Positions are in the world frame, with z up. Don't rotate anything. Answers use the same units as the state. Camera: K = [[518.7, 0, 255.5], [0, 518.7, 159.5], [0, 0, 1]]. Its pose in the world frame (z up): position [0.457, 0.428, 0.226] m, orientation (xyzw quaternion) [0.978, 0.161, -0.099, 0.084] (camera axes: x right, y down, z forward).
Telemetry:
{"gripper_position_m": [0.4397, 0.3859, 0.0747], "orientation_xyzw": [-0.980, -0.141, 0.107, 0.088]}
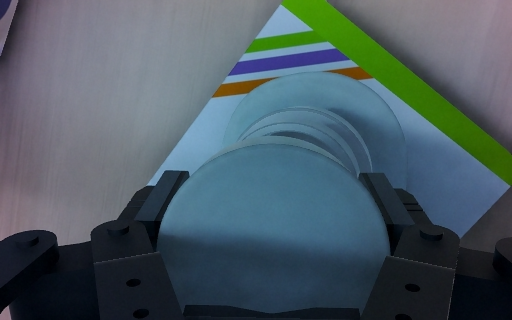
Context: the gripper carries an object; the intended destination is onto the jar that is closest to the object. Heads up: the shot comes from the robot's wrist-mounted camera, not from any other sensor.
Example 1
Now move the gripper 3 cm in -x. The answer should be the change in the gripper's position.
[-0.0300, 0.0000, 0.0000]
